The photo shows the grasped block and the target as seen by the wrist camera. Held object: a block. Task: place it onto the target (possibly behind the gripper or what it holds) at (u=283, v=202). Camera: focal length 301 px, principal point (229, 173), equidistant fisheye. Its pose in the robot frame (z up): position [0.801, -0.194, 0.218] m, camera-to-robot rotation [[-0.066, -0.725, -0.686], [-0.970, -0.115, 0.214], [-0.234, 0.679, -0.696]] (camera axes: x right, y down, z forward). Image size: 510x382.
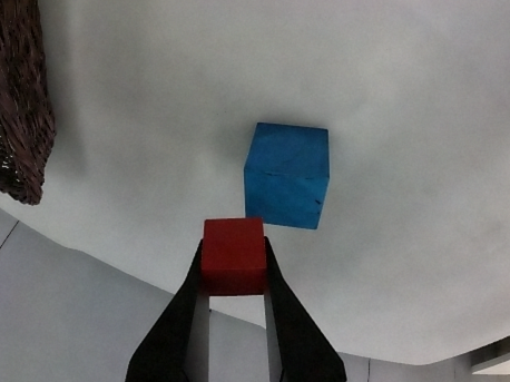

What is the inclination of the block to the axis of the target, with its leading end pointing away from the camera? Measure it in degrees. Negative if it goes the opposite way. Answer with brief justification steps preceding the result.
If it were straight, the block would be seen about 57° from end-on
It's seen about 55° from end-on
Its rear end leans 57 - 55 = 2° toward the camera, so its leading end points away from the camera
=> 2
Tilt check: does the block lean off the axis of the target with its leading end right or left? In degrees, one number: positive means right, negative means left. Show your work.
Leading end at (234, 235)
20 mm back along its center line: (235, 268)
If it were straight, that would be at (225, 267)
The difference has a component of 9.7 px right
At about 2.06 px/mm, that's 9.7 / 2.06 = 4.7 mm
Its rear end leans asin(4.7 / 20) = 14° that way, so its leading end points left
=> -14
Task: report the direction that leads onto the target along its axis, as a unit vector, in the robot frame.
[0.00, 0.00, -1.00]
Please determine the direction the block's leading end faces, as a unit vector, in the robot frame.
[-0.01, 0.24, -0.97]
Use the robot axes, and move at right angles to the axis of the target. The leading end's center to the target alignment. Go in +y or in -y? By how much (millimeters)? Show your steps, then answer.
Move right ≈ 23.2 mm, along [-0.12, -0.99, 0.00]
Move away from the camera ≈ 7.5 mm, along [-0.99, 0.12, 0.00]
y: 23.2 × -0.99 + 7.5 × 0.12 = -22.1 mm
=> 22.1 mm -y
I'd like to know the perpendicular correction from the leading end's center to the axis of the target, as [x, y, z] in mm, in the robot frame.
[-10.1, -22.2, 0.0]
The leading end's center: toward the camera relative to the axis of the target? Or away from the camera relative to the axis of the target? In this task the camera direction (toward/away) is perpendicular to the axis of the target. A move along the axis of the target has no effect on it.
Toward
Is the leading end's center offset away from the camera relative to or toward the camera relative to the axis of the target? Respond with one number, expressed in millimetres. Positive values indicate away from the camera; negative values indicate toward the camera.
-7.5
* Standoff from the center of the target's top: 35.7 mm
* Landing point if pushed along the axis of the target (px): (247, 186)
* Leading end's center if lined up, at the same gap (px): (275, 251)
